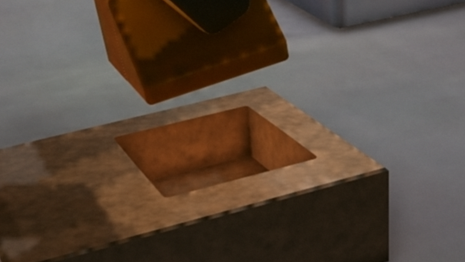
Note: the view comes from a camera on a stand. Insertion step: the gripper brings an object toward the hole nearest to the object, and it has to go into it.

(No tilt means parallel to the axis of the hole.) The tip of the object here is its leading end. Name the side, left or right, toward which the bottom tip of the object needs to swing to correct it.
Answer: left
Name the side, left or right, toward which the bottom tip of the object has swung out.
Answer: right
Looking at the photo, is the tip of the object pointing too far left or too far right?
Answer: It's pointing too far right.
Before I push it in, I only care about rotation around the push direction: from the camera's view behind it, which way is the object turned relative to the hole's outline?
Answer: Clockwise
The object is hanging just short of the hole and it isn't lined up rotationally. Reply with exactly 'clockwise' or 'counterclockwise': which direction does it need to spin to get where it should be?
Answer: counterclockwise
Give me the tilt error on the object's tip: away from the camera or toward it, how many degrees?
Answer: Away from the camera, 3°
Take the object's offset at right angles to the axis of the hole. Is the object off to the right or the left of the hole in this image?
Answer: The left
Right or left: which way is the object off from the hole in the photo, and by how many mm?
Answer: Left, 2 mm
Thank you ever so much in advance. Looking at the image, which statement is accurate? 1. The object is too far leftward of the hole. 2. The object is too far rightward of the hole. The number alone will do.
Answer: 1
